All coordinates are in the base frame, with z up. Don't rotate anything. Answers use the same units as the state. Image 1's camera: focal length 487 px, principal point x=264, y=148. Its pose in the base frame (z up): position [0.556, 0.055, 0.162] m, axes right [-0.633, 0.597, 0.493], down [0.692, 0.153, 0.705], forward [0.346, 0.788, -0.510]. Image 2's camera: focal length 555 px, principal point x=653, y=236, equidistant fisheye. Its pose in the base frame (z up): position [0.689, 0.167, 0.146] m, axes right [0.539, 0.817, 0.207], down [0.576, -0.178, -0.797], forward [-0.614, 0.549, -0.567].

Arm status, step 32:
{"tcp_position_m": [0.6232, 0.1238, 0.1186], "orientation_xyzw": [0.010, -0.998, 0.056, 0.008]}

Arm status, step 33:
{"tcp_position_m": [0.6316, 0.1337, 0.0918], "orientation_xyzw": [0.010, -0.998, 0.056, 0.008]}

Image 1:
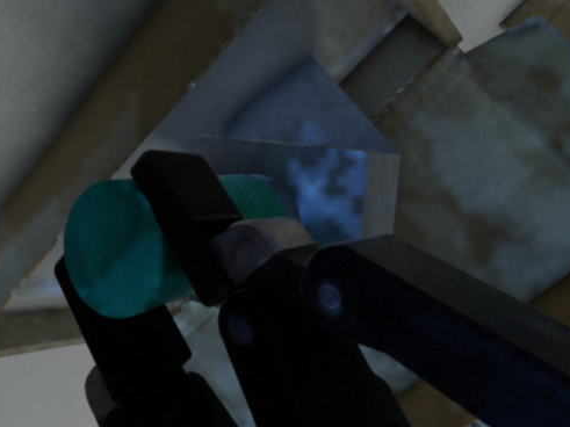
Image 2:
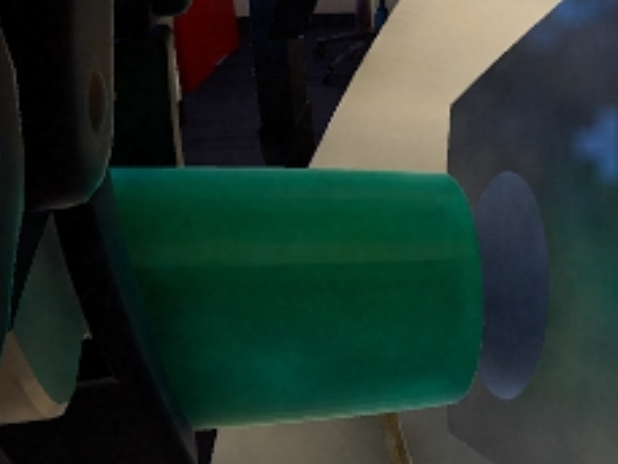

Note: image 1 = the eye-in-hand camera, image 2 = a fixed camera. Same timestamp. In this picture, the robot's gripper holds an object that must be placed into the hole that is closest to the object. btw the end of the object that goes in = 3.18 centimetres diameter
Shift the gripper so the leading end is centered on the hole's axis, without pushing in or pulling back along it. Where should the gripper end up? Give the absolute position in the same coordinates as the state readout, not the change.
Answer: [0.6316, 0.1339, 0.0926]
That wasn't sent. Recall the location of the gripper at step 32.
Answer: [0.6232, 0.1238, 0.1186]
